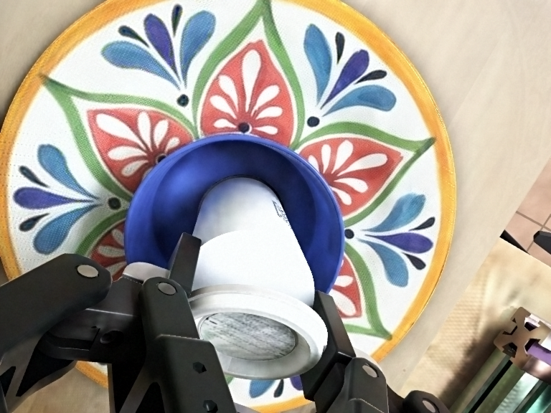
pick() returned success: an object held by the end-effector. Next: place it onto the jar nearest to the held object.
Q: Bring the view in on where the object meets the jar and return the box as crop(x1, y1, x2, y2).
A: crop(120, 133, 400, 413)
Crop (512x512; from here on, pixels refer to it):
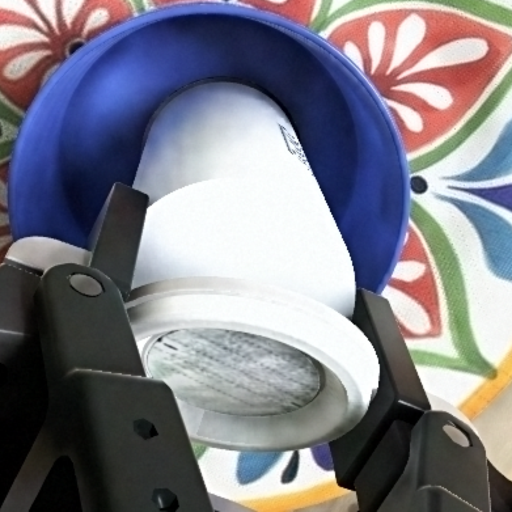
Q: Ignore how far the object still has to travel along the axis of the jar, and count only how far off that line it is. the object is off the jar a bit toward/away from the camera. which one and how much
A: away, 4 mm
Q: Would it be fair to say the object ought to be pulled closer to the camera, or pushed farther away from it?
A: pulled
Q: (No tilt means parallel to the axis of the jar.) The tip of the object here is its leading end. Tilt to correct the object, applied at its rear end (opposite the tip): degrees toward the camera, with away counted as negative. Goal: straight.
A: 30°
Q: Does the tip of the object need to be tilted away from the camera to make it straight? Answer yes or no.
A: yes
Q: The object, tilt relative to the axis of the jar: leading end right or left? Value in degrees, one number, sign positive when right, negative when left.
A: 12
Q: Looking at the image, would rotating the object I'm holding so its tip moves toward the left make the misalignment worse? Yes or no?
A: No
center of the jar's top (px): [231, 299]
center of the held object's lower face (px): [235, 360]
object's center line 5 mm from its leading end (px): [230, 387]
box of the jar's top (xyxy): [103, 179, 354, 410]
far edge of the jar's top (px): [238, 411]
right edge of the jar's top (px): [357, 288]
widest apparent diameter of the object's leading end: 288 px
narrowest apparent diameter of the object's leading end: 145 px
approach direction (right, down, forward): [-0.10, -0.25, 0.96]
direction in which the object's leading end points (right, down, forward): [0.11, -0.70, 0.71]
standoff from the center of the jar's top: 17 mm
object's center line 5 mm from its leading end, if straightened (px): [236, 376]
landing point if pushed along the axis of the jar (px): [232, 316]
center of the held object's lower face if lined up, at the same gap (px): [234, 342]
